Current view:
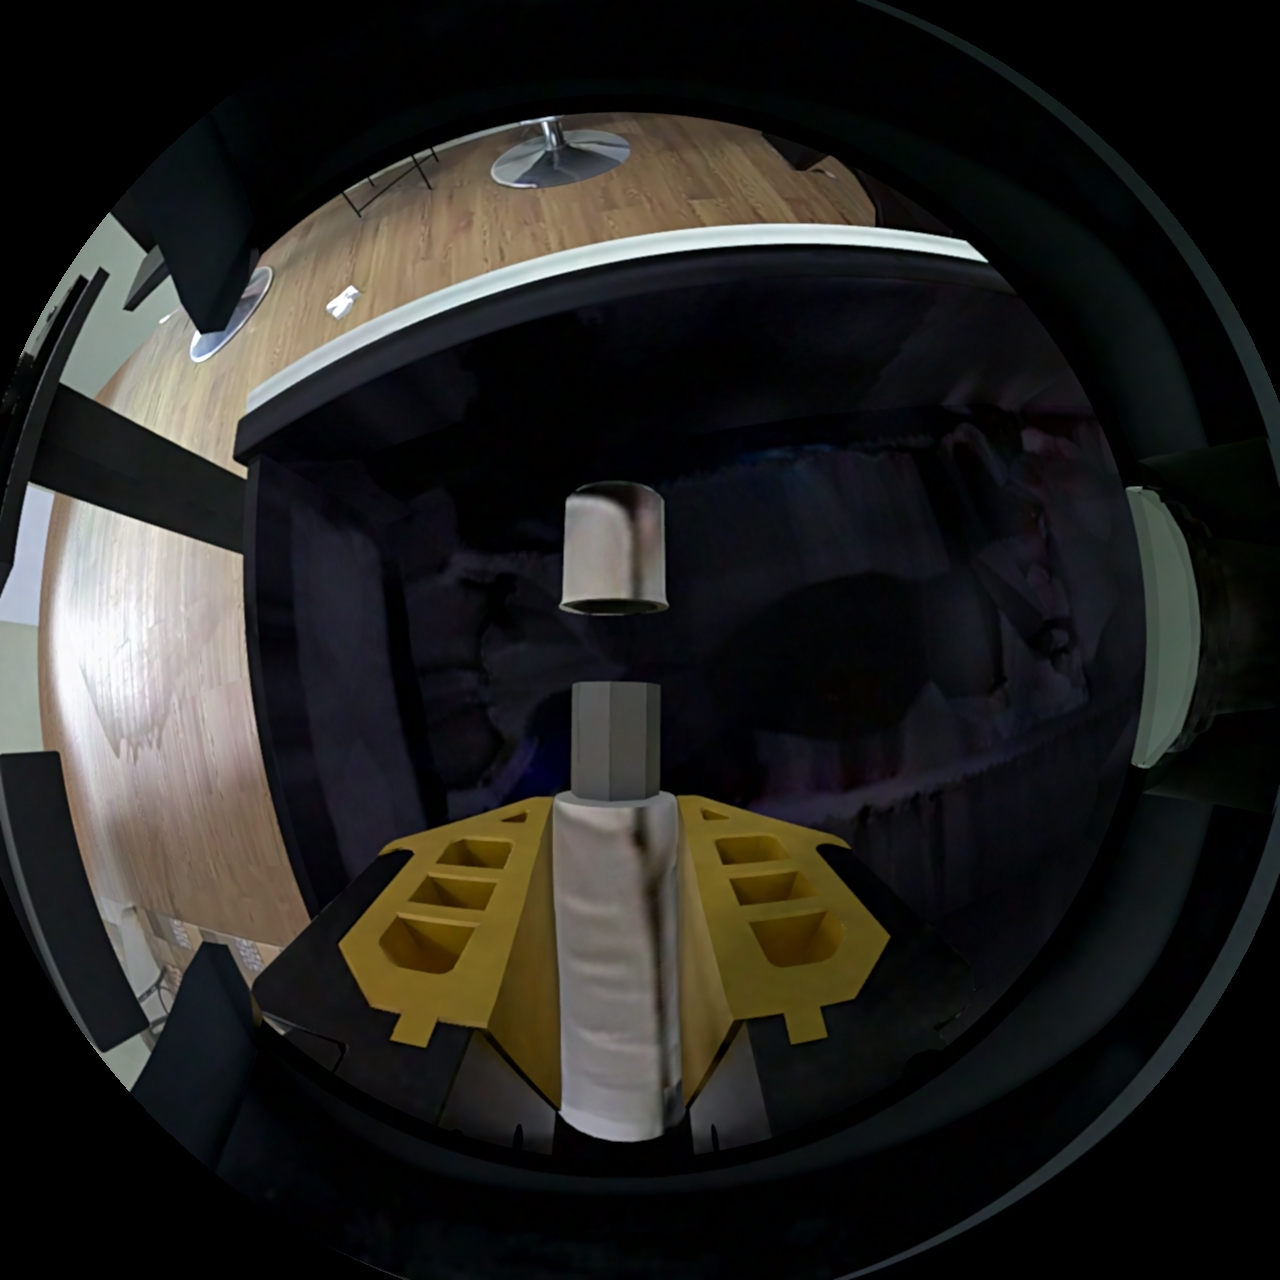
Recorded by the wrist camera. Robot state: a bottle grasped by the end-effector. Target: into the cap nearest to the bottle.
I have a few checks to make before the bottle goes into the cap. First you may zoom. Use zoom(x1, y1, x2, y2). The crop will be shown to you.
zoom(330, 540, 880, 1090)
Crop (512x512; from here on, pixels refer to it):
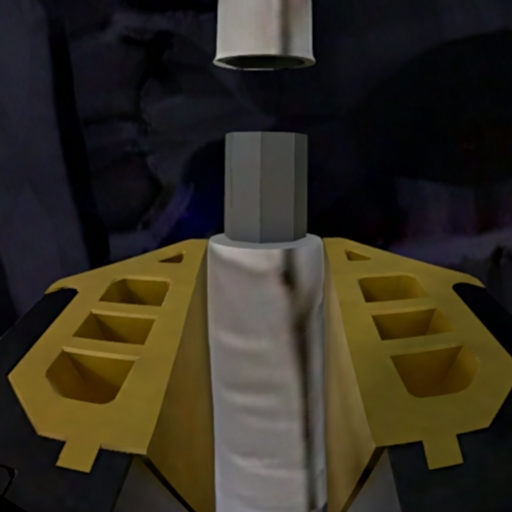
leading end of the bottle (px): (266, 134)
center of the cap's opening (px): (264, 62)
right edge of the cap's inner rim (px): (305, 63)
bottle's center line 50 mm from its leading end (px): (267, 357)
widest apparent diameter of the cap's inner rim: 80 px
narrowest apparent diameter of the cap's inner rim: 13 px
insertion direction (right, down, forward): [-0.01, -1.00, 0.09]
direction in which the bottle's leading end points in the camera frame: [0.00, -0.99, 0.17]
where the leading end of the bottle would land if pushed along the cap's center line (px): (266, 57)
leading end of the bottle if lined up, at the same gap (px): (264, 133)

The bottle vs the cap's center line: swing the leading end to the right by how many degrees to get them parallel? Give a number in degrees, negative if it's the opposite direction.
0

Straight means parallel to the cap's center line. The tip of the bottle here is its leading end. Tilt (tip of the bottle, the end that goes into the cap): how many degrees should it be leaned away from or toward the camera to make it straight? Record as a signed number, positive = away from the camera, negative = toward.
-4°

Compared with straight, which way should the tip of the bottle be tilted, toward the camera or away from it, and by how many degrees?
Toward the camera, 4°

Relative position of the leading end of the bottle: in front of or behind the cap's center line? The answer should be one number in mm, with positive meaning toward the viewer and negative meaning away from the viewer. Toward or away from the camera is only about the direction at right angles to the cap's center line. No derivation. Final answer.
7.1

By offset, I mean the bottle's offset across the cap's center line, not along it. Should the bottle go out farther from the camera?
Yes
